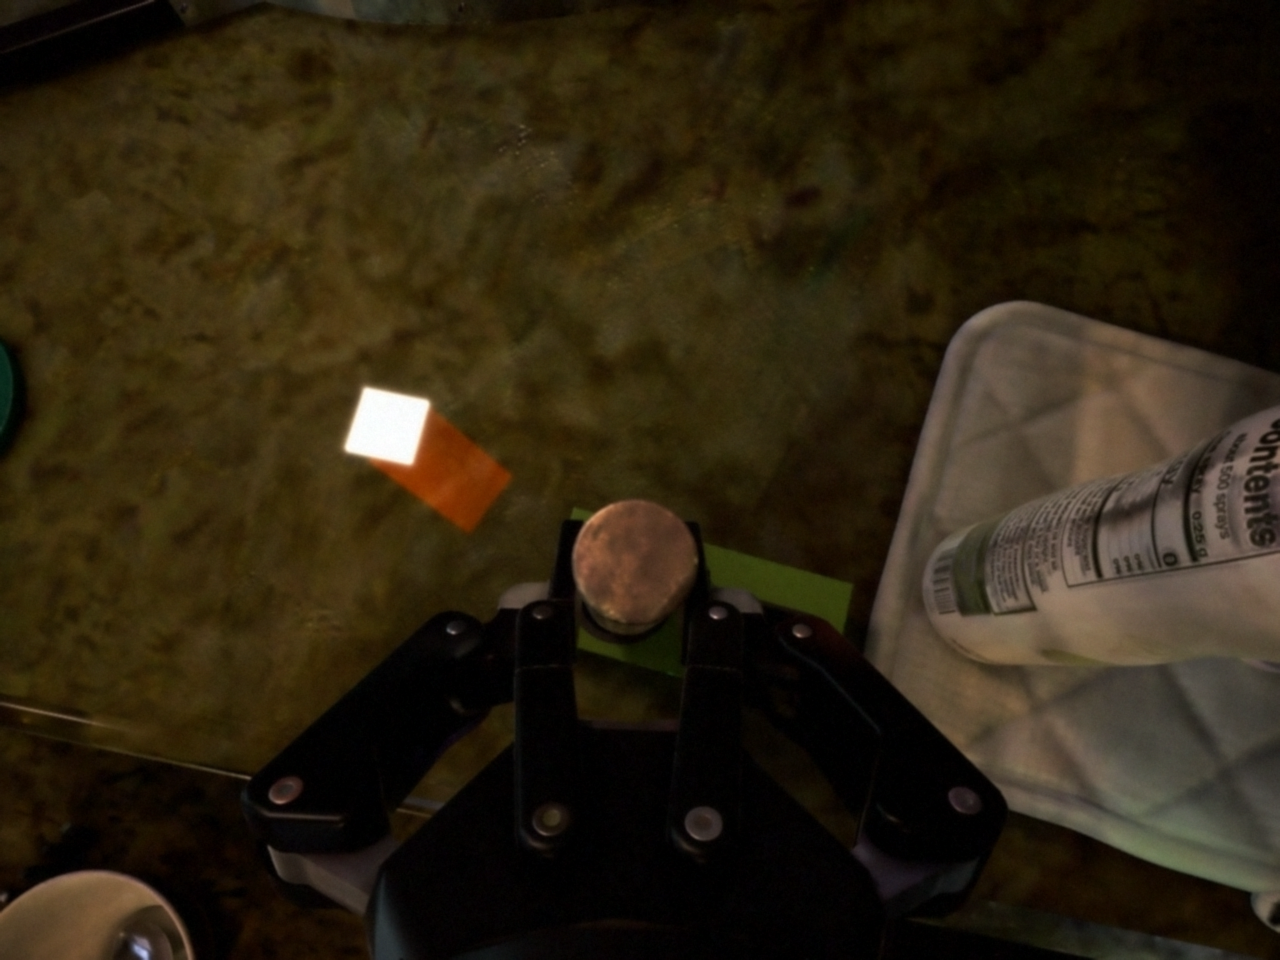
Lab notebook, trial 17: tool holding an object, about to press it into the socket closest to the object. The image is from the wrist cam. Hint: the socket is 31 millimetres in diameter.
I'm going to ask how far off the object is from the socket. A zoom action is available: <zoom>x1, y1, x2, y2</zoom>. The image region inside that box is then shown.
<zoom>520, 510, 710, 700</zoom>
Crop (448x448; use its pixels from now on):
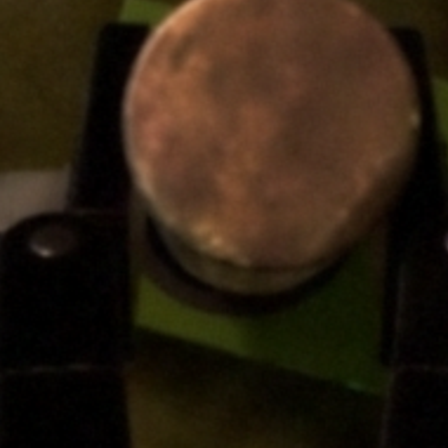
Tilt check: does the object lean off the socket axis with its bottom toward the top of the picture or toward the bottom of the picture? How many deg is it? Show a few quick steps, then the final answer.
Bottom at [254, 187]
50 mm back along its center line: [262, 149]
If it were straight, that would be at [255, 152]
The difference has a component of 3.6 px toward the top of the picture
At about 8.76 px/mm, that's 3.6 / 8.76 = 0.4 mm
Its tail end leans asin(0.4 / 50) = 0° that way
Final answer: 0°
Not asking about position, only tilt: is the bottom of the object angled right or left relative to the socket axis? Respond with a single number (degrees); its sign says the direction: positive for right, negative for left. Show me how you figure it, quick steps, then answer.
Bottom at [254, 187]
50 mm back along its center line: [262, 149]
If it were straight, that would be at [255, 152]
The difference has a component of 6.8 px right
At about 8.74 px/mm, that's 6.8 / 8.74 = 0.8 mm
Its tail end leans asin(0.8 / 50) = 1° that way, so its bottom points left
Final answer: -1
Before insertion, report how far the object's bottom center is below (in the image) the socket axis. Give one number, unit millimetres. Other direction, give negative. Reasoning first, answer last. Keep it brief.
Bottom at [254, 187], socket at [240, 186]
Gap along the axis ≈ 3.0 mm
Pushed straight in, it lands at [254, 189]
Its miss has a component of 2.6 px toward the bottom of the picture
Scale that way ≈ 7.03 px/mm
Offset = 2.6 / 7.03 = 0.4 mm
Final answer: 0.4
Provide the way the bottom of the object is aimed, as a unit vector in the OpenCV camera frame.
[-0.03, 0.23, 0.97]
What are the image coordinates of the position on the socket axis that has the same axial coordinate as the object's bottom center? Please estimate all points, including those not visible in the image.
[240, 184]
